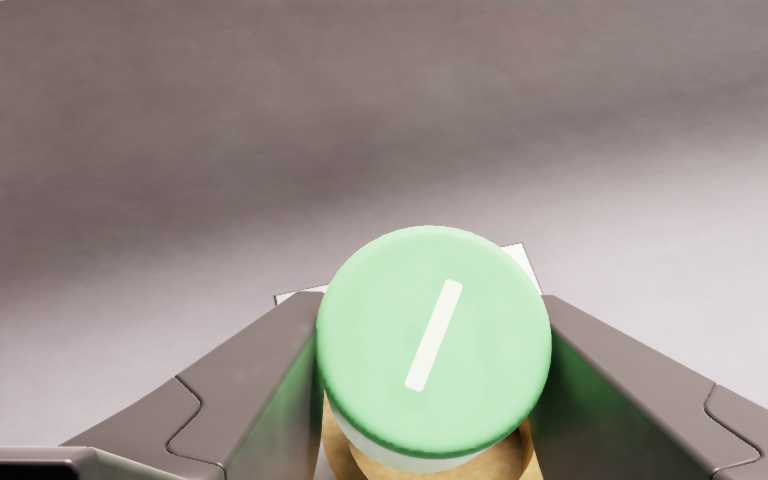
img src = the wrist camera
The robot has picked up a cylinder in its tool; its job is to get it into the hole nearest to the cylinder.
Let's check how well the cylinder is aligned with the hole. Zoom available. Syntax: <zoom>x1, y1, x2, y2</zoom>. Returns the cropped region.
<zoom>150, 20, 610, 480</zoom>
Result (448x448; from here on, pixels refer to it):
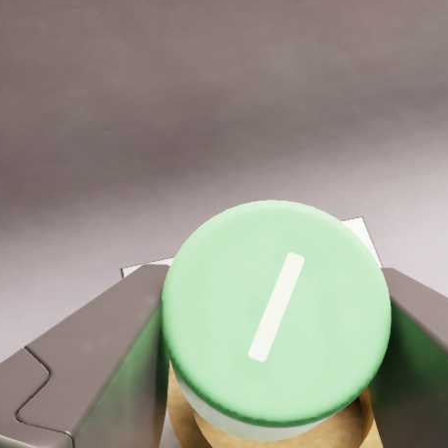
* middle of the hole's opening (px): (283,383)
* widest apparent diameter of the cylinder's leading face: 184 px
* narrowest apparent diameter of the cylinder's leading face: 179 px
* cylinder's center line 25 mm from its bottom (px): (274,312)
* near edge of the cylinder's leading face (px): (246,440)
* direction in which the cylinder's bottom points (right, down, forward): [-0.02, 0.34, 0.94]
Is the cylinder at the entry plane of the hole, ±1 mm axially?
no
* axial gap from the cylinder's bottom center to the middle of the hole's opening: 15.4 mm
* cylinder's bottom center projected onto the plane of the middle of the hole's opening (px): (258,381)
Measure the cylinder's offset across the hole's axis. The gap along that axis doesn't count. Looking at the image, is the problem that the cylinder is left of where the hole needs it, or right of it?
It's left of it.
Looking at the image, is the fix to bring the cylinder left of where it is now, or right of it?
The fix is to bring it right.
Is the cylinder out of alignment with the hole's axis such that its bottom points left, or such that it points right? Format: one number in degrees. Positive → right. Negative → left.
-3
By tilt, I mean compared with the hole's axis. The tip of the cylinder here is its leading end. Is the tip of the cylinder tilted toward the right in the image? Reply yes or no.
no
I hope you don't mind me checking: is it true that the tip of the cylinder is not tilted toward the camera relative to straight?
Yes
